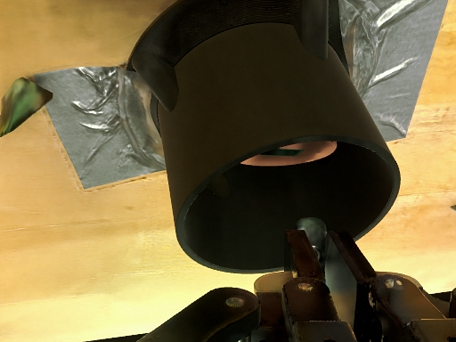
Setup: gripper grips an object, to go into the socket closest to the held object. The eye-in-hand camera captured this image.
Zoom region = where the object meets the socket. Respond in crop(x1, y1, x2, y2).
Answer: crop(220, 120, 370, 270)
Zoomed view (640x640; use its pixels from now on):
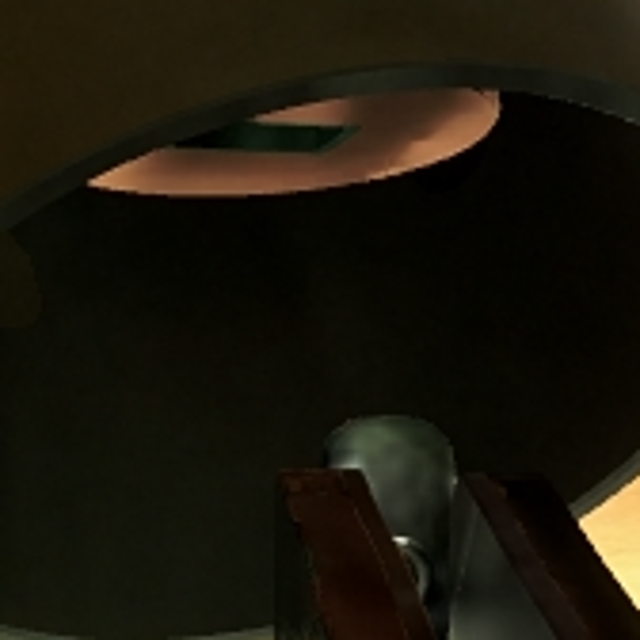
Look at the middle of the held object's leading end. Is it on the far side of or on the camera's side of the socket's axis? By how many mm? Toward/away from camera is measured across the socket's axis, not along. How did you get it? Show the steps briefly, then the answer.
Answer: Leading end at (382, 419), socket at (257, 137)
Gap along the axis ≈ 26.2 mm
Pushed straight in, it lands at (359, 114)
Its miss has a component of 15.5 px towards the camera
Scale that way ≈ 3.16 px/mm
Offset = 15.5 / 3.16 = 4.9 mm
So: camera's side, 4.9 mm
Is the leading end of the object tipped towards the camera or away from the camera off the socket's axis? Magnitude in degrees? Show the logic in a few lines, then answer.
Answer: If it were straight, the object would be seen about 82° from end-on
It's seen about 83° from end-on
Its rear end leans 83 - 82 = 1° away from the camera, so its leading end points towards the camera
So: towards, 1°
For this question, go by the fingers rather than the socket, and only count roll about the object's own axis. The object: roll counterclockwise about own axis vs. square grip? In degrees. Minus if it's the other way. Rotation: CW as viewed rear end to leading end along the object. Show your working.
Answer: Across its leading end, its midline runs from (327, 419) to (436, 418)
Square in the fingers, that would run from (327, 420) to (437, 418)
So it's rolled about 1° clockwise
So: -1
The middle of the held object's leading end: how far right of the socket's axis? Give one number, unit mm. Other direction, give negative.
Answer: +8.8
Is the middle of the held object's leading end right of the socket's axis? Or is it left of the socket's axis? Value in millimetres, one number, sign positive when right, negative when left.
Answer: +8.8
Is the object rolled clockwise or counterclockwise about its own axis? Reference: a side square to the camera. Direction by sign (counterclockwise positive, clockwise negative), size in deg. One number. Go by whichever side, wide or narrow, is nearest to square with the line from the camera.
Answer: -12
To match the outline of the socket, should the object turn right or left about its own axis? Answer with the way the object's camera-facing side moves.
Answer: right
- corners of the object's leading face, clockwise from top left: (322, 423), (332, 416), (443, 414), (430, 421)
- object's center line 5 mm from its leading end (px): (385, 480)
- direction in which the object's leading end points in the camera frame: [-0.02, -0.98, 0.22]
